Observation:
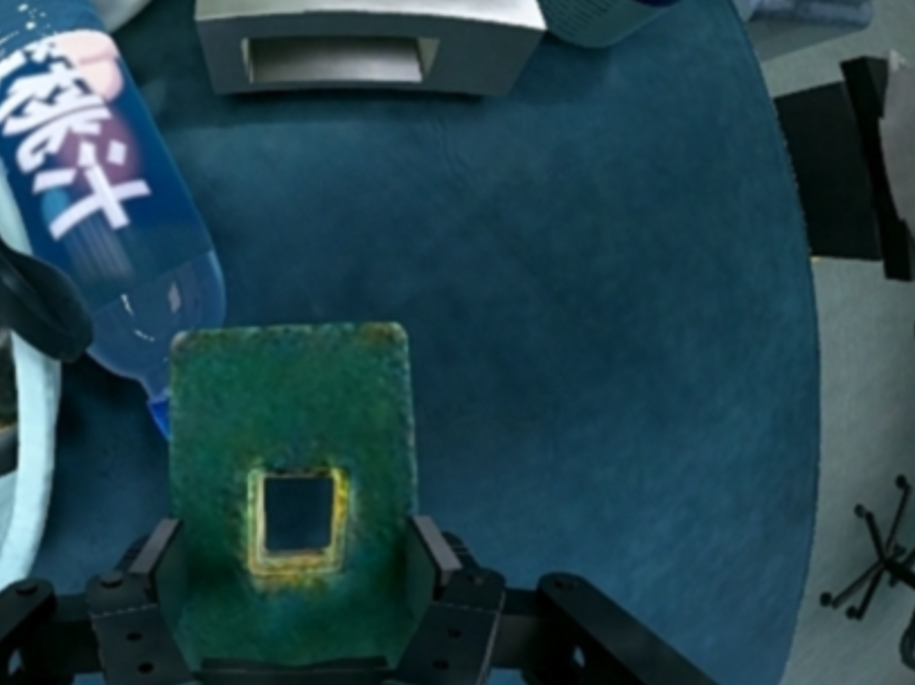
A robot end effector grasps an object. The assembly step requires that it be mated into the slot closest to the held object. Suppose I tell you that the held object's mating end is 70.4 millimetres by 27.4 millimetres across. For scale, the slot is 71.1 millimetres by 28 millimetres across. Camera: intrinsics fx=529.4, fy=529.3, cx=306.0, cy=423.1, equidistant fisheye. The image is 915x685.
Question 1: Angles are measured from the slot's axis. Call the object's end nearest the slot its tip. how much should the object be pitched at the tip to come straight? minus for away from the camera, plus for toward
+3.7°

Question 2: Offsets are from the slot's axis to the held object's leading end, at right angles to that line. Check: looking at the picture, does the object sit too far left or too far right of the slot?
Too far left

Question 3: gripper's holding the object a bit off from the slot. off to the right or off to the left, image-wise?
to the left

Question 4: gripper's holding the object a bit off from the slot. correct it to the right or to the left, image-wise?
to the right
